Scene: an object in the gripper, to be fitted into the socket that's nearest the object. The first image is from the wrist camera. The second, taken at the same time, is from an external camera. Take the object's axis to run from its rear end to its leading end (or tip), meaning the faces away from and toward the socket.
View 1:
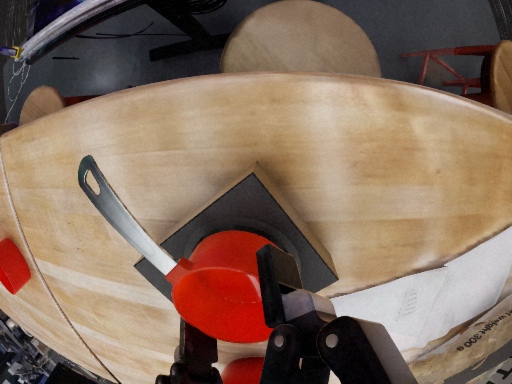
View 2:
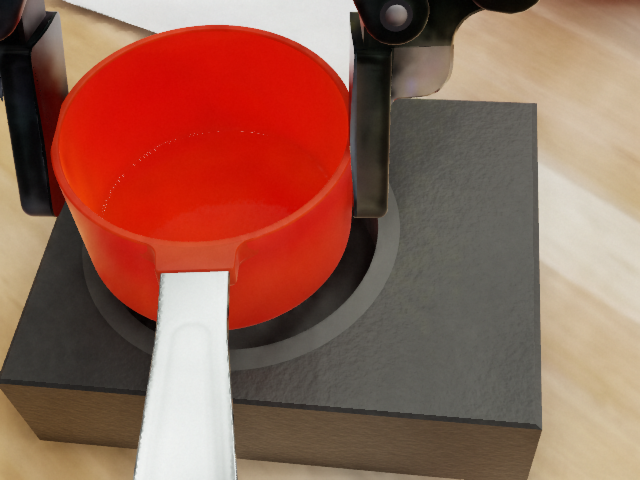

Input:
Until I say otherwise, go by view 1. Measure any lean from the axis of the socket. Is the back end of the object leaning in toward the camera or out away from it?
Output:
away
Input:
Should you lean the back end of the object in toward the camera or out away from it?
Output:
toward
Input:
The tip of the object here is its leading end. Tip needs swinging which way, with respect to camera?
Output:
Away from the camera.
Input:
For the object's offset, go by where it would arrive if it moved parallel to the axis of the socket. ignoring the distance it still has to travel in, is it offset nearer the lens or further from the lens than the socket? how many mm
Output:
nearer the lens, 4.3 mm
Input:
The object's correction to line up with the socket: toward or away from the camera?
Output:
Away
